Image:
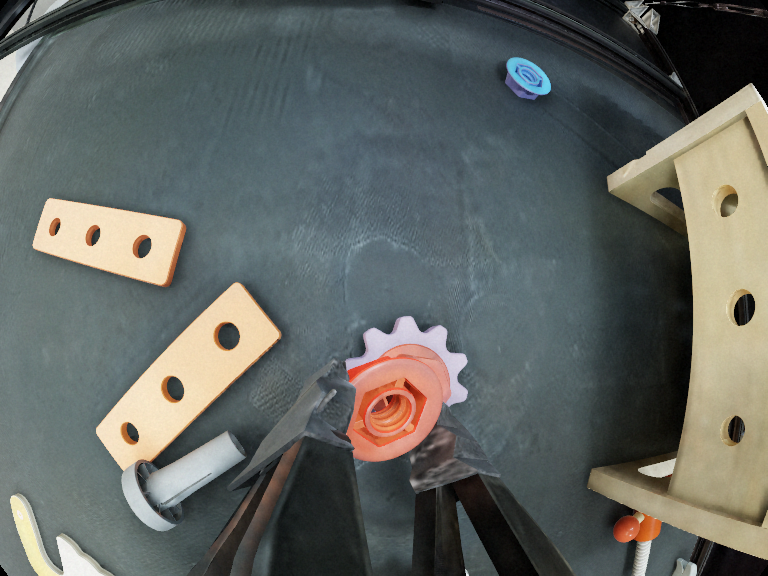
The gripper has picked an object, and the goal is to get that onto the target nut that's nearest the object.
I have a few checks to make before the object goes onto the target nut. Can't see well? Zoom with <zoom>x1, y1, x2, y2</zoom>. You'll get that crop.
<zoom>180, 240, 490, 550</zoom>
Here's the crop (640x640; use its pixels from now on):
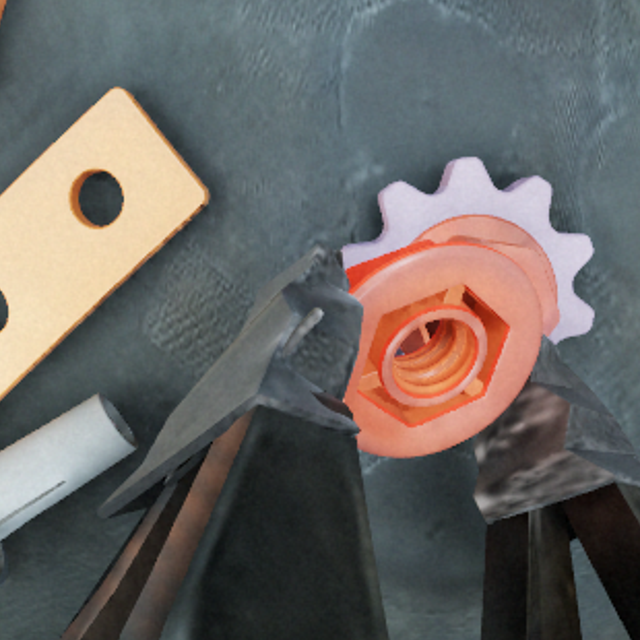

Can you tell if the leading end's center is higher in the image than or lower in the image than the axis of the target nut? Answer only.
higher

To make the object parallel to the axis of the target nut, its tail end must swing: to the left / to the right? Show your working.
Leading end at (402, 319)
10 mm back along its center line: (429, 351)
If it were straight, that would be at (412, 331)
The difference has a component of 18.3 px to the right
At about 7.11 px/mm, that's 18.3 / 7.11 = 2.6 mm
Its tail end leans asin(2.6 / 10) = 15° that way, so its leading end points to the left
Answer: left

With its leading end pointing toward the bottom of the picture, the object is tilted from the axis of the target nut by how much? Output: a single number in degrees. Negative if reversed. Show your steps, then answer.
Leading end at (402, 319)
10 mm back along its center line: (429, 351)
If it were straight, that would be at (412, 331)
The difference has a component of 22.2 px toward the bottom of the picture
At about 6.91 px/mm, that's 22.2 / 6.91 = 3.2 mm
Its tail end leans asin(3.2 / 10) = 19° that way, so its leading end points toward the top of the picture
Answer: -19

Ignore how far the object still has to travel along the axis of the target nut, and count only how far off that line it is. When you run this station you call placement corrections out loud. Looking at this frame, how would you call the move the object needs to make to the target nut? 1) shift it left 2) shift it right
2

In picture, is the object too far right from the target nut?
No

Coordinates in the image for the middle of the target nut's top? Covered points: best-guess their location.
(490, 310)

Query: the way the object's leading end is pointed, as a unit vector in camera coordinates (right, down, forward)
[-0.40, -0.18, 0.90]

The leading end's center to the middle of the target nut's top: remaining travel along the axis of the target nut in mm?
15.4 mm

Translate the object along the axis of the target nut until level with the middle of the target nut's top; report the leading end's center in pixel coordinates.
(390, 305)
